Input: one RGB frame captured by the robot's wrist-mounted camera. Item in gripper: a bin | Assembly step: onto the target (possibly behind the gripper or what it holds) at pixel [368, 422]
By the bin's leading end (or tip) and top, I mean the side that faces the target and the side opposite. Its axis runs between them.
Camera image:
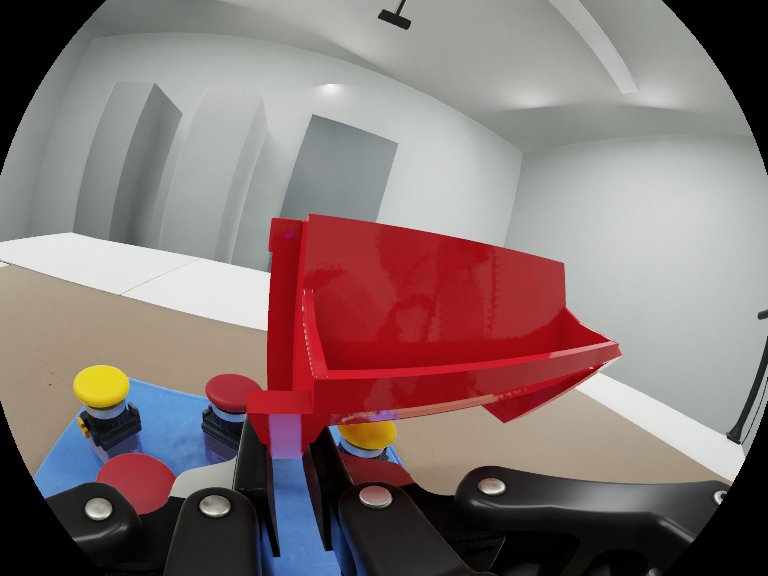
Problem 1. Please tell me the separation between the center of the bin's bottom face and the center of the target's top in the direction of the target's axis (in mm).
37

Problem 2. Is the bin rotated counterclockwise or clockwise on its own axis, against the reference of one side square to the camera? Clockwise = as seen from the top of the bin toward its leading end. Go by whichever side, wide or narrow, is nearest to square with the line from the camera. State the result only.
Counterclockwise

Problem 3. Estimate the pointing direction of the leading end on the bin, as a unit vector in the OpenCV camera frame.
[-0.13, 0.98, 0.13]

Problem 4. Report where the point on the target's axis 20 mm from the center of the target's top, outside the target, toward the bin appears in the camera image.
(376, 398)

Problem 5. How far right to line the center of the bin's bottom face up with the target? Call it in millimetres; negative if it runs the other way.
+10

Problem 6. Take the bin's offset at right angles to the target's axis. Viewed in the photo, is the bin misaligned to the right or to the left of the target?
Left

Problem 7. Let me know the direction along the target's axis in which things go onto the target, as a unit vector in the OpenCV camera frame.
[-0.26, 0.96, 0.13]

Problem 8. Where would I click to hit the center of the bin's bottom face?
(367, 369)

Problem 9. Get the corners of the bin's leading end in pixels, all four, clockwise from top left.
(273, 329), (403, 332), (521, 419), (269, 461)

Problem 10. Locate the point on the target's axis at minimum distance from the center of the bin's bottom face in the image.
(384, 373)

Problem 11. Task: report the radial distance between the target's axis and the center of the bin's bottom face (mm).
10
